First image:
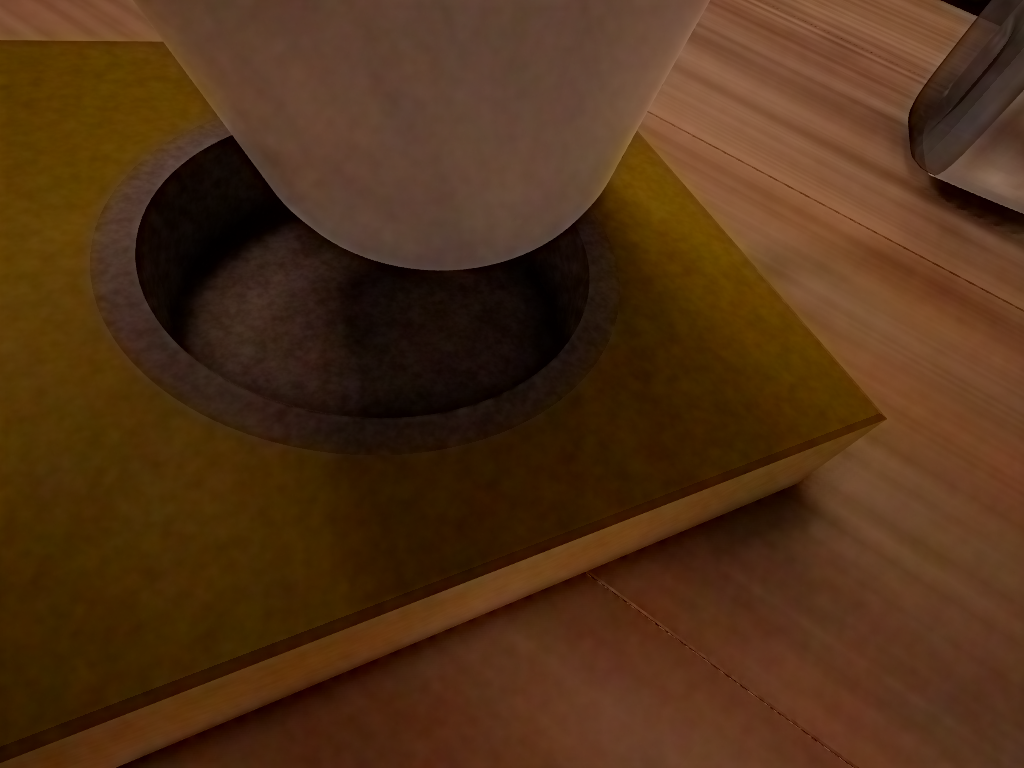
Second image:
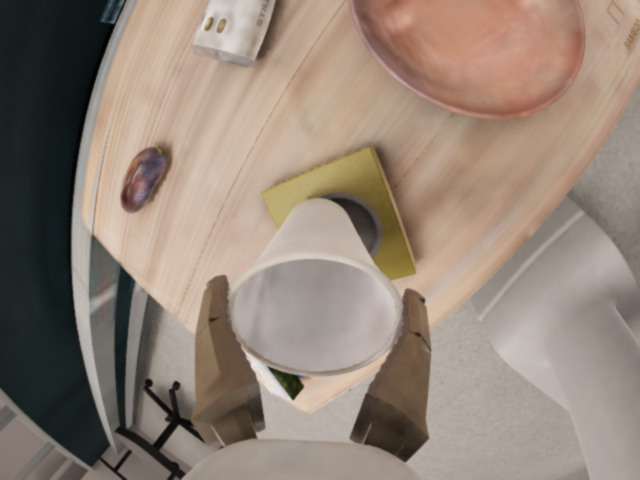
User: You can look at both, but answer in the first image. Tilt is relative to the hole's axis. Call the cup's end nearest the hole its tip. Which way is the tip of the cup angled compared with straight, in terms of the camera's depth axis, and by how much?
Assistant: Away from the camera, 15°

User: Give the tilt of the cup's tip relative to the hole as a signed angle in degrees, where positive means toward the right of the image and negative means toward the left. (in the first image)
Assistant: +8°

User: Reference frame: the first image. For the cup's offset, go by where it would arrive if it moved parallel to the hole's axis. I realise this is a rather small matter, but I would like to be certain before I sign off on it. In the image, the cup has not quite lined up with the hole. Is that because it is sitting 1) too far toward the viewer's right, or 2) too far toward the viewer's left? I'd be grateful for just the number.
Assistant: 1

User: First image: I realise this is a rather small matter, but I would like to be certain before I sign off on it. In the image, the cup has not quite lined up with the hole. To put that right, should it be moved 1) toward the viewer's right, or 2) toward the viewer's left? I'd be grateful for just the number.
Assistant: 2

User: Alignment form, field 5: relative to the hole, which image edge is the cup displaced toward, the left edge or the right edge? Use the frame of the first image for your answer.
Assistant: Right edge

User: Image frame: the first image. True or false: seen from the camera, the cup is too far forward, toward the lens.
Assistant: False

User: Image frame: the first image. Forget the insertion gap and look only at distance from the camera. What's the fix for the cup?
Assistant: Move it toward the camera.
